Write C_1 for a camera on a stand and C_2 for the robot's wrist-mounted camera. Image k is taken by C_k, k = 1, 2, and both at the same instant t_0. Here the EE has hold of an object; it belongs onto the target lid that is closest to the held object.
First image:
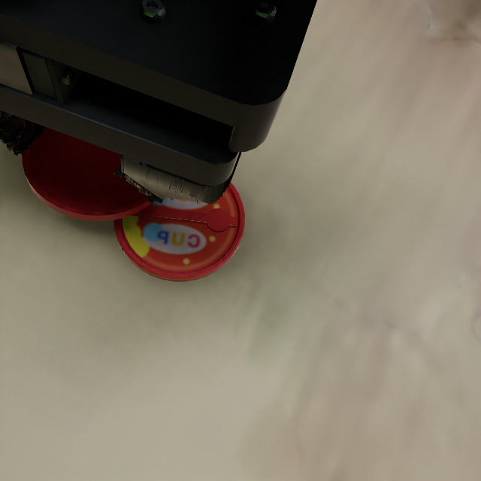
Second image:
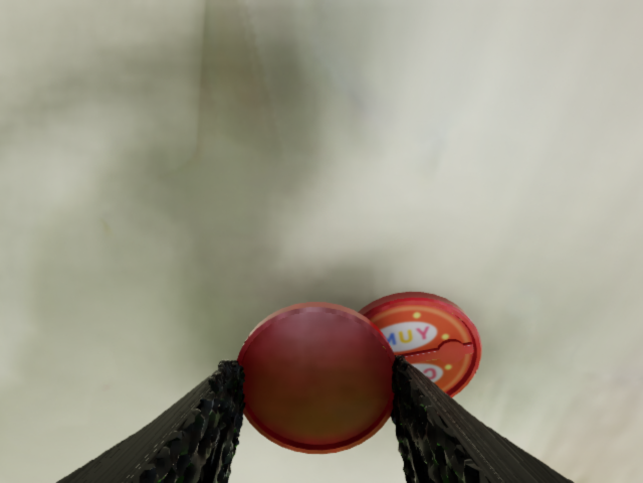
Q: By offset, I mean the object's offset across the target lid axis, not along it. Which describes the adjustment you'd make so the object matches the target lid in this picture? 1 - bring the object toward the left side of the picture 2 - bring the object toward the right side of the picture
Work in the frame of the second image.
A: 2

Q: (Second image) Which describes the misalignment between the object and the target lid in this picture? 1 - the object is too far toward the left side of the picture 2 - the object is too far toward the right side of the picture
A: 1

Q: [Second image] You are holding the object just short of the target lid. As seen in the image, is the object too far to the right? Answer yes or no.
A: No

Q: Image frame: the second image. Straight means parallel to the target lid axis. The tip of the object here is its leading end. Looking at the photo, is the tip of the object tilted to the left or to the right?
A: To the left.

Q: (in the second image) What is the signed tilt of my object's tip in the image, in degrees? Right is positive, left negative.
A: -2°

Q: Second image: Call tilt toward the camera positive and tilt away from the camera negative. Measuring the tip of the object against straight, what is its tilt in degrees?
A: -9°

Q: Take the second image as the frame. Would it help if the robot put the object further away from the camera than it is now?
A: Yes
